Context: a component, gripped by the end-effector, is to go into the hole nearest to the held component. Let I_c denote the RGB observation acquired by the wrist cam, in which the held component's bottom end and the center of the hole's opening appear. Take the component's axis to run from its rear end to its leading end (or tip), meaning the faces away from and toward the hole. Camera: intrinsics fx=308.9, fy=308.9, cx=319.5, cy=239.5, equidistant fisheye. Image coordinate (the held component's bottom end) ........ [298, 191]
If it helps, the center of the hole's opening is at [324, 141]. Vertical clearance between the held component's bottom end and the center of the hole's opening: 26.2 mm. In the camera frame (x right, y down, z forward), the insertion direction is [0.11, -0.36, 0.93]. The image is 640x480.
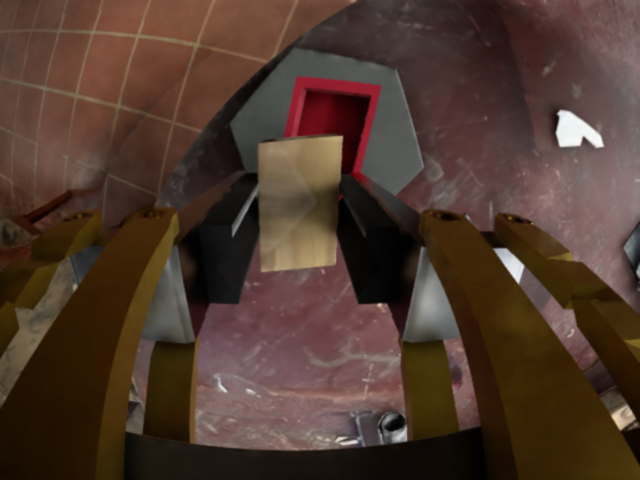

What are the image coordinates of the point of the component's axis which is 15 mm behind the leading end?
[298, 198]
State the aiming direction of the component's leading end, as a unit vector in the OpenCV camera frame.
[-0.07, -0.36, 0.93]
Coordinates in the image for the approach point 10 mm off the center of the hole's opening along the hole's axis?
[322, 143]
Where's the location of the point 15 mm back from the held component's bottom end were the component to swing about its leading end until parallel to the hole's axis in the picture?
[291, 198]
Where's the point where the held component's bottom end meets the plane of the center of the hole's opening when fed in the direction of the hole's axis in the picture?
[307, 180]
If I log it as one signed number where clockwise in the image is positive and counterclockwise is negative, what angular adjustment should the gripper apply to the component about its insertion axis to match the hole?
10.2°
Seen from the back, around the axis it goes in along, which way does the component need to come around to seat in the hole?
Clockwise
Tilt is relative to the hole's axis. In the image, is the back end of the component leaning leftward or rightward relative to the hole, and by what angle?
Rightward, 10.2°
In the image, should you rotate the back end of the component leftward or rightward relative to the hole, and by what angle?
Leftward, 10.2°
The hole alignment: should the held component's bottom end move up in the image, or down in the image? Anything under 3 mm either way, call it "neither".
Up
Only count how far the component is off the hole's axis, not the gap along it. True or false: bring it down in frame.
False
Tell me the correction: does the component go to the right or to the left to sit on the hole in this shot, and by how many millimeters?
To the right, 9.5 millimeters
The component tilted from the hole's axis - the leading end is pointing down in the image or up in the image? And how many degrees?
0.1 degrees up
